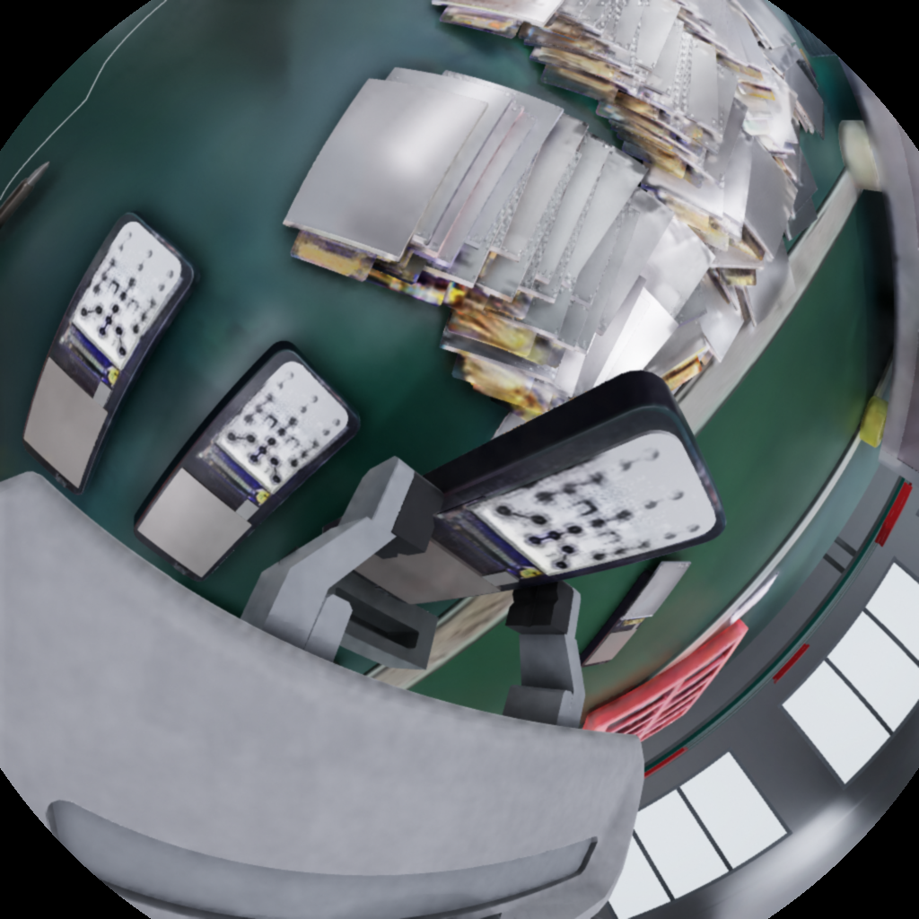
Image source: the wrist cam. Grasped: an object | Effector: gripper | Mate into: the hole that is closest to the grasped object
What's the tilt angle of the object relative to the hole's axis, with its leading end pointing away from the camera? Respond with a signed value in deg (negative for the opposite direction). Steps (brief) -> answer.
Leading end at (363, 570)
50 mm back along its center line: (443, 548)
If it were straight, that would be at (452, 548)
The difference has a component of 8.6 px towards the camera
At about 2.06 px/mm, that's 8.6 / 2.06 = 4.2 mm
Its back end leans asin(4.2 / 50) = 5° that way, so its leading end points away from the camera
So: 5

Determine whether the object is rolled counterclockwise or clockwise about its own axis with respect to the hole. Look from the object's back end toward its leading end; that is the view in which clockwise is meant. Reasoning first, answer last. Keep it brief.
Across its leading end, its midline runs from (359, 579) to (367, 561)
Matched to the hole, that would run from (359, 579) to (366, 560)
So it's rolled about 2° clockwise
So: clockwise

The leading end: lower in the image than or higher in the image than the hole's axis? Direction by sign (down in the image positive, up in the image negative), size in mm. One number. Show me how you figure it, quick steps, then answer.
Leading end at (363, 570), hole at (377, 621)
Gap along the axis ≈ 15.3 mm
Pushed straight in, it lands at (343, 574)
Its miss has a component of 51.3 px up in the image
Scale that way ≈ 2.18 px/mm
Offset = 51.3 / 2.18 = 23.5 mm
So: -23.5

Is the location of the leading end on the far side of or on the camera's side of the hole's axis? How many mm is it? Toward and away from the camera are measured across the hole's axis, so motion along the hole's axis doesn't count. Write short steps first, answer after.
Leading end at (363, 570), hole at (377, 621)
Gap along the axis ≈ 15.3 mm
Pushed straight in, it lands at (343, 574)
Its miss has a component of 25.9 px towards the camera
Scale that way ≈ 1.79 px/mm
Offset = 25.9 / 1.79 = 14.5 mm
So: 14.5 mm to the camera's side

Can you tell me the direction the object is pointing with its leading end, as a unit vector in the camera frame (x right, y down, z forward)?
[-0.69, 0.35, 0.63]
